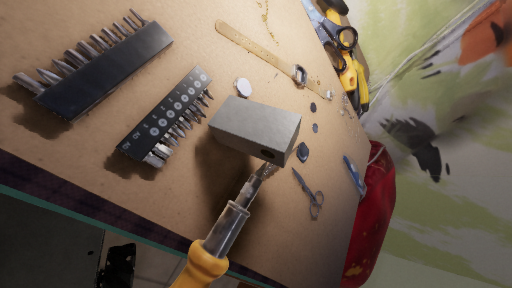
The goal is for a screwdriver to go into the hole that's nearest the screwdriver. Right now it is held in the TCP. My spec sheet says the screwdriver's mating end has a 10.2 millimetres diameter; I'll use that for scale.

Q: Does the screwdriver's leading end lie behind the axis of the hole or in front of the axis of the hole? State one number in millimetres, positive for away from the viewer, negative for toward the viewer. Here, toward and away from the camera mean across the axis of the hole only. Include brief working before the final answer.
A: Leading end at (266, 162), hole at (267, 154)
Gap along the axis ≈ 3.3 mm
Pushed straight in, it lands at (268, 158)
Its miss has a component of 3.6 px away from the viewer
Scale that way ≈ 0.5 px/mm
Offset = 3.6 / 0.5 = 7.2 mm
Answer: 7.2
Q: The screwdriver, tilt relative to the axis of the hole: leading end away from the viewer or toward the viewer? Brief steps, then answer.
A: If it were straight, the screwdriver would be seen about 69° from end-on
It's seen about 76° from end-on
Its back end leans 76 - 69 = 7° away from the viewer, so its leading end points toward the viewer
Answer: Toward
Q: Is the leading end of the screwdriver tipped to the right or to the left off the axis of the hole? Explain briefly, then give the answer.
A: Leading end at (266, 162)
50 mm back along its center line: (230, 221)
If it were straight, that would be at (235, 225)
The difference has a component of 5.7 px to the left
At about 1.48 px/mm, that's 5.7 / 1.48 = 3.9 mm
Its back end leans asin(3.9 / 50) = 4° that way, so its leading end points to the right
Answer: Right
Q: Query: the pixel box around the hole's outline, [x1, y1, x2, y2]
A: [260, 149, 274, 158]
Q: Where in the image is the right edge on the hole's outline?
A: (274, 157)
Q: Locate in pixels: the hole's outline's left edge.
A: (260, 150)
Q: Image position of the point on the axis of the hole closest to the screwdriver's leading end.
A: (265, 157)
